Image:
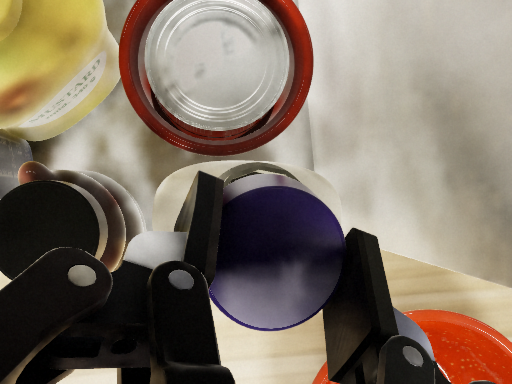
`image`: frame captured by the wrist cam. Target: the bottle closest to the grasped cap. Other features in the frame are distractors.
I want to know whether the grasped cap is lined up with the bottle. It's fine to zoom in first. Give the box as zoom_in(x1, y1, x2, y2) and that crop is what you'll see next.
zoom_in(130, 70, 400, 340)
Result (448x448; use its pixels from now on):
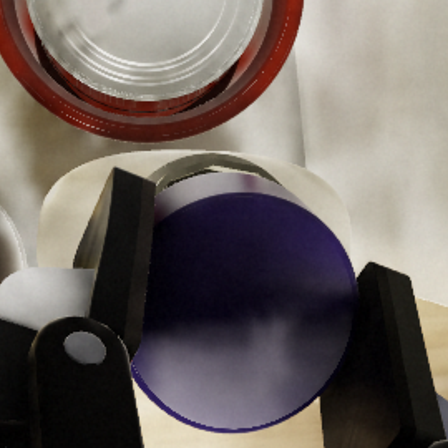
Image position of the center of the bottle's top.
(220, 253)
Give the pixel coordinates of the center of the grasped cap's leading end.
(222, 286)
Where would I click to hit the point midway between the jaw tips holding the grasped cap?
(241, 259)
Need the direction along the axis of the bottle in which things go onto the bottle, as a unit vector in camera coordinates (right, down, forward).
[-0.10, 0.01, 0.99]
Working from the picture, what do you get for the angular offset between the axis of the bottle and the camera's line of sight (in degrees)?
7 deg
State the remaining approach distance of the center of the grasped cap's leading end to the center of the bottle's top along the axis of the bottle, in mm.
Hard to tell when looking along the axis: about 2 to 20 mm. A look from the side would settle it.
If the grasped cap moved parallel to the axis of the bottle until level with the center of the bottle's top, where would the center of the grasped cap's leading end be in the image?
(216, 281)
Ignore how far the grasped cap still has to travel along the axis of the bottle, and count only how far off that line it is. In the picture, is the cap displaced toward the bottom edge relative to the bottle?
Yes
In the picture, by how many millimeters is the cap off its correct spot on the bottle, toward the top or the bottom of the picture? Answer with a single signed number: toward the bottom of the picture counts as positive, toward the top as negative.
+5 mm
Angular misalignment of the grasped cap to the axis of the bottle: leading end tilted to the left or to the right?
Left
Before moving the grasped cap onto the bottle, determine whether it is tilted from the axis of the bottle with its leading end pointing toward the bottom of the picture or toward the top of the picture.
Up
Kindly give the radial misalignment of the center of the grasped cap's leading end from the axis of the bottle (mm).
5 mm
